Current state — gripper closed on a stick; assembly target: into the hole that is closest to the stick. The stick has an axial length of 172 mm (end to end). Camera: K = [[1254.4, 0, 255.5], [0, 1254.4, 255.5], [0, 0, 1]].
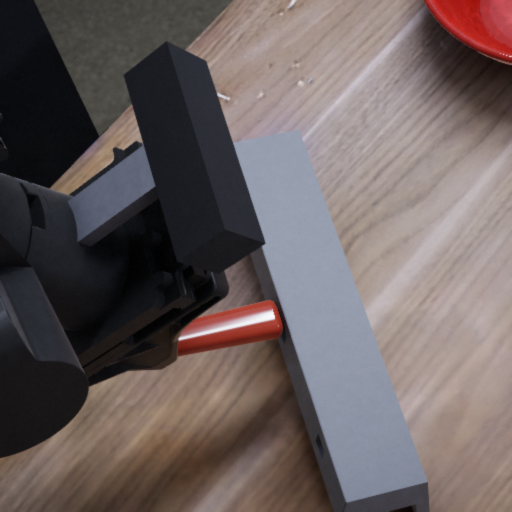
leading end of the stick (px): x=279, y=317
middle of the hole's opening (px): x=279, y=323
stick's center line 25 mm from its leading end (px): x=233, y=327
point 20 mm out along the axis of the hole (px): x=244, y=331
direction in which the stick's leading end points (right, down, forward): [0.96, -0.20, 0.20]
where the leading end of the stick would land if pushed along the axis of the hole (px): x=282, y=317
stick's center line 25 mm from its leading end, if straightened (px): x=233, y=327
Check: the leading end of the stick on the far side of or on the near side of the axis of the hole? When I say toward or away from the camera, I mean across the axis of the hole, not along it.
near side
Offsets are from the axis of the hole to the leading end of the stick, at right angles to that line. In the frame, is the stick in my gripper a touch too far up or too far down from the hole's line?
up
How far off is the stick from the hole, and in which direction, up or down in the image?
2.8 mm up
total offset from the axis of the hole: 1.13 cm
